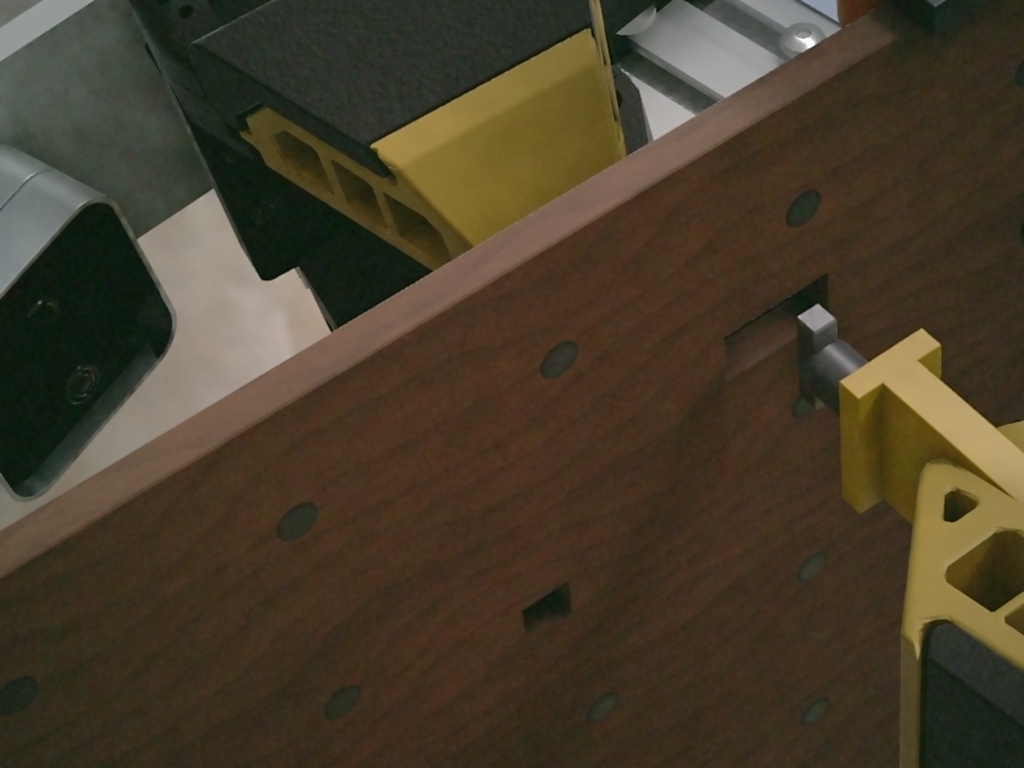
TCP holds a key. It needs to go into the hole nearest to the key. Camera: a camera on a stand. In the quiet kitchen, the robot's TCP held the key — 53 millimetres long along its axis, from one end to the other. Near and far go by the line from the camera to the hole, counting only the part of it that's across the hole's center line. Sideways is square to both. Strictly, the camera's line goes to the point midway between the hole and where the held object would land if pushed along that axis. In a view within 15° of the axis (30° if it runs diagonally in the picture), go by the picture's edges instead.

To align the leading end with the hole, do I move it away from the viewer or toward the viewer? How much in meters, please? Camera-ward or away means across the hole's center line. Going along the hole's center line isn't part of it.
Away, 0.003 m

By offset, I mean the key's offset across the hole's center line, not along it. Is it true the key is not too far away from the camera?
Yes

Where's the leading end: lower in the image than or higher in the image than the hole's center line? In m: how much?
Higher, 0.001 m

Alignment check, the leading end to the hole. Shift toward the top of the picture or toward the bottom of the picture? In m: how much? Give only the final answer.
Down, 0.001 m

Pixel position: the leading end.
(808, 348)

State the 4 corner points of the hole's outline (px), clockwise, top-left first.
(724, 337), (827, 273), (827, 315), (726, 380)

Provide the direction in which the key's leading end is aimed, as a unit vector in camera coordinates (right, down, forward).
[-0.58, -0.58, 0.57]

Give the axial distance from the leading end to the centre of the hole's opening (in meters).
0.008 m

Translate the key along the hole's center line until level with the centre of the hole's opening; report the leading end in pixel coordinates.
(772, 316)
